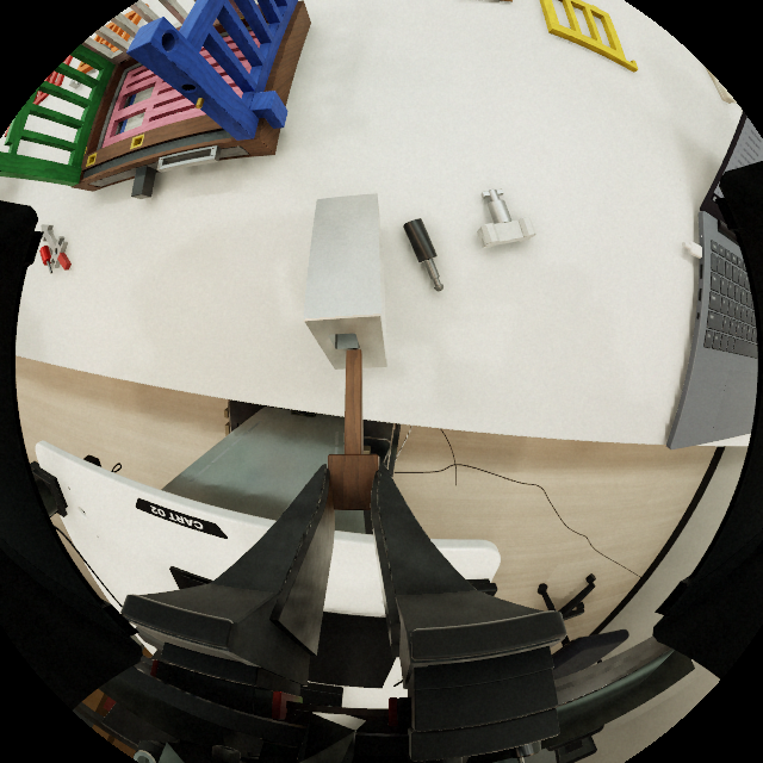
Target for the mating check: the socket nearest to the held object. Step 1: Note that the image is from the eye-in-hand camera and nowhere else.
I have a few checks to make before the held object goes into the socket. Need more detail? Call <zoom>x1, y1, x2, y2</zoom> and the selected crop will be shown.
<zoom>270, 280, 430, 440</zoom>
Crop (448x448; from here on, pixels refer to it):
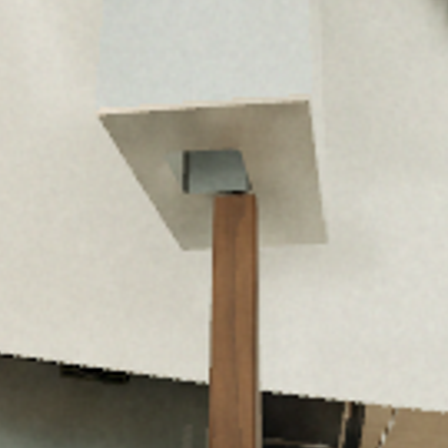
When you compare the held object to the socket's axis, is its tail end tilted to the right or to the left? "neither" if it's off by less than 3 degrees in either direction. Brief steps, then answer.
Leading end at (236, 200)
30 mm back along its center line: (235, 413)
If it were straight, that would be at (238, 413)
The difference has a component of 2.3 px to the left
At about 7.5 px/mm, that's 2.3 / 7.5 = 0.3 mm
Its tail end leans asin(0.3 / 30) = 1° that way, so its leading end points to the right
So: neither
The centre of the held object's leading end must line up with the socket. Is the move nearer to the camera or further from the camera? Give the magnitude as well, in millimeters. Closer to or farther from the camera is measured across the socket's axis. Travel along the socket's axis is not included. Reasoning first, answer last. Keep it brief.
Leading end at (236, 200), socket at (209, 172)
Gap along the axis ≈ 0.9 mm
Pushed straight in, it lands at (236, 194)
Its miss has a component of 21.7 px further from the camera
Scale that way ≈ 2.76 px/mm
Offset = 21.7 / 2.76 = 7.9 mm
So: 7.9 mm nearer
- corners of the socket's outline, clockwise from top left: (162, 153), (239, 148), (252, 189), (183, 193)
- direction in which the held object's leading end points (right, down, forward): [-0.02, -0.96, 0.27]
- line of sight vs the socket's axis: 67 degrees
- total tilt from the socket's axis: 1 degree
